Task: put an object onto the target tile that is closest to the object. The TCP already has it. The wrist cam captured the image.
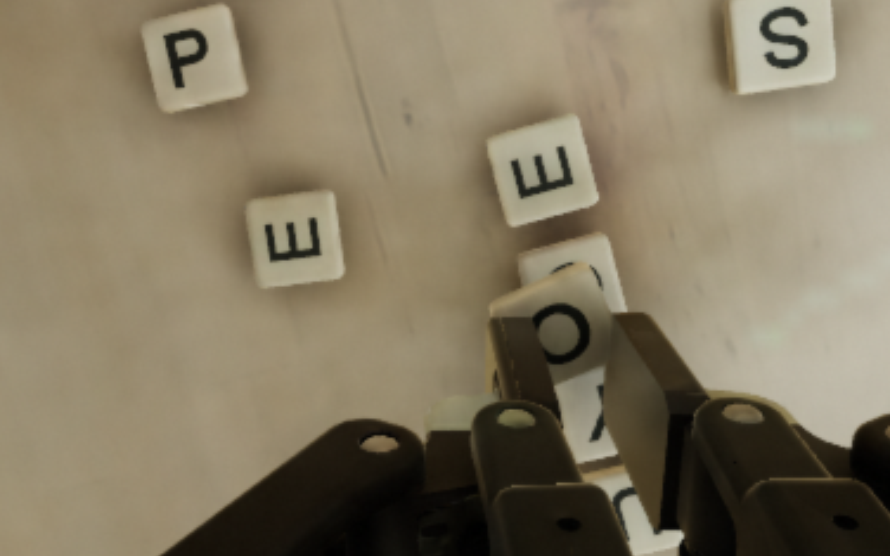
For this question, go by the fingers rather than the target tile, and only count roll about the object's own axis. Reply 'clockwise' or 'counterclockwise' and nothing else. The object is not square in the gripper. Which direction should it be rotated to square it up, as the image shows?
clockwise
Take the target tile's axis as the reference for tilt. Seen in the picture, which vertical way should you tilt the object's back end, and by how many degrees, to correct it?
Up, 14.2°
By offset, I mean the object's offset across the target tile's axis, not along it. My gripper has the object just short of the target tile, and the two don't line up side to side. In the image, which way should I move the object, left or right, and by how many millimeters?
Right, 5.7 mm
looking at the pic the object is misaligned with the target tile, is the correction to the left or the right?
to the right
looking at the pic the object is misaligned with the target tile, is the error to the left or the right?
to the left
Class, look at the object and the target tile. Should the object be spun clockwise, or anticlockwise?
clockwise
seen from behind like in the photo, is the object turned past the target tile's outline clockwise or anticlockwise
anticlockwise
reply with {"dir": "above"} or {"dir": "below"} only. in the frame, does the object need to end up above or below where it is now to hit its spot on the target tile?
{"dir": "above"}
